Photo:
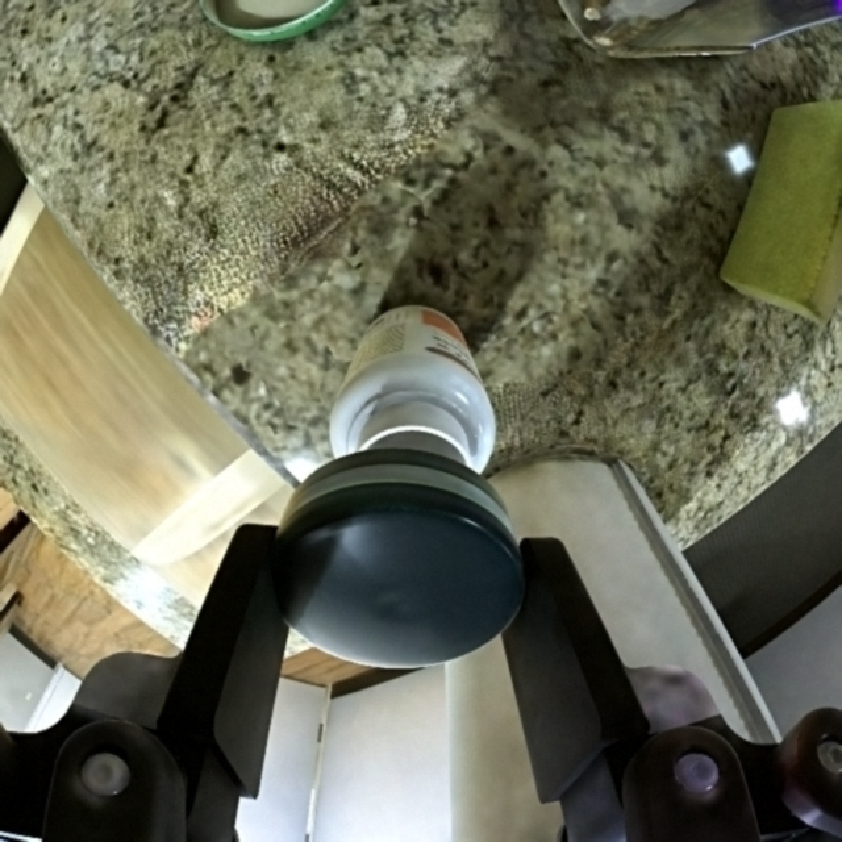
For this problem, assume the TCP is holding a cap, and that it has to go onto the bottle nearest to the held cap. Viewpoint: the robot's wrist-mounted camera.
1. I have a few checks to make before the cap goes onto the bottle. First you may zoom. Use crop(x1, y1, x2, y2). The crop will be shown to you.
crop(70, 200, 570, 700)
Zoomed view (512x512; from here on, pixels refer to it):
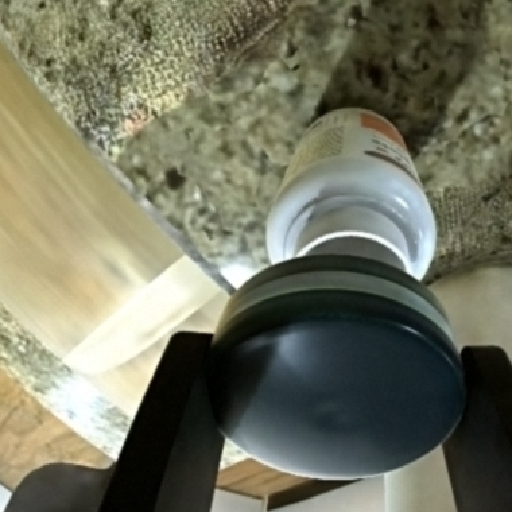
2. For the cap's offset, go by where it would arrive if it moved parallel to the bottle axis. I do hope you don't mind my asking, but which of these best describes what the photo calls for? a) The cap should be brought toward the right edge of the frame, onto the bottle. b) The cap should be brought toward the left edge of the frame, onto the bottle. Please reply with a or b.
a
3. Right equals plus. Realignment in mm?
2.8 mm
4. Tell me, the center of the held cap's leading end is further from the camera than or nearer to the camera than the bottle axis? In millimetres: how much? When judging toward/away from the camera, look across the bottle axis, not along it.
nearer, 9.7 mm
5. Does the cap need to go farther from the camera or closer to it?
Farther from the camera, by 9.7 mm.
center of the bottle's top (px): (350, 288)
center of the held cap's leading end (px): (335, 354)
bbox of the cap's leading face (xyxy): [218, 251, 452, 426]
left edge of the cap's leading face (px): (219, 348)
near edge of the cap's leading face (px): (336, 251)
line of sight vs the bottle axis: 34°
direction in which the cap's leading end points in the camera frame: [-0.02, -0.44, 0.90]
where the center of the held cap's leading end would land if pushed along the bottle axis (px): (340, 254)
